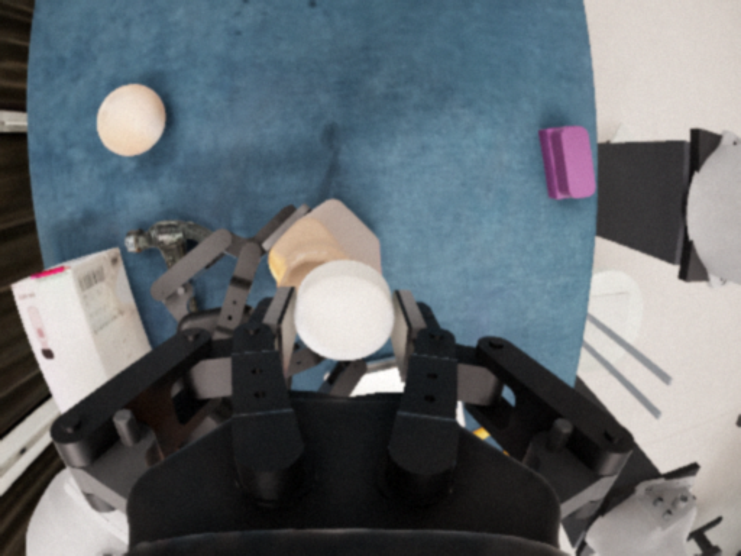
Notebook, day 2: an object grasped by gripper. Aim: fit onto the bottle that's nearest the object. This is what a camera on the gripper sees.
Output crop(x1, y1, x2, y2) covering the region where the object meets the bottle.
crop(220, 180, 450, 410)
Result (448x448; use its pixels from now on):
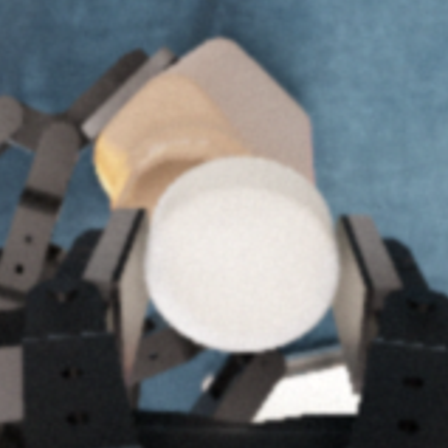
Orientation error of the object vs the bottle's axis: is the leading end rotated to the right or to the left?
left
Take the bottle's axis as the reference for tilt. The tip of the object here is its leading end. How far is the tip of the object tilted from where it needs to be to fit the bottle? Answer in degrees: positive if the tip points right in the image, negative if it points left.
-7°
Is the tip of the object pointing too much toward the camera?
Yes
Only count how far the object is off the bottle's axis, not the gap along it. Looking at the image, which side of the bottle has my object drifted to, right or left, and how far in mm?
Right, 13.0 mm
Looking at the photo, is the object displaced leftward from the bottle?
No
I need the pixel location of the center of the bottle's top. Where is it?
[187, 225]
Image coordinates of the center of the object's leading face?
[242, 239]
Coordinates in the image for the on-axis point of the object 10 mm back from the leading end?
[242, 264]
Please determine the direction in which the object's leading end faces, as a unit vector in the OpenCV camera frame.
[-0.04, -0.48, 0.88]
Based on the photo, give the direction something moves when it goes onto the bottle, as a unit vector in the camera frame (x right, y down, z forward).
[0.00, -0.28, 0.96]
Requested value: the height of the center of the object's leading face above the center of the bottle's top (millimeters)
8.2 mm
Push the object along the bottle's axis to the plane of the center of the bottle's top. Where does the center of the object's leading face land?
[245, 227]
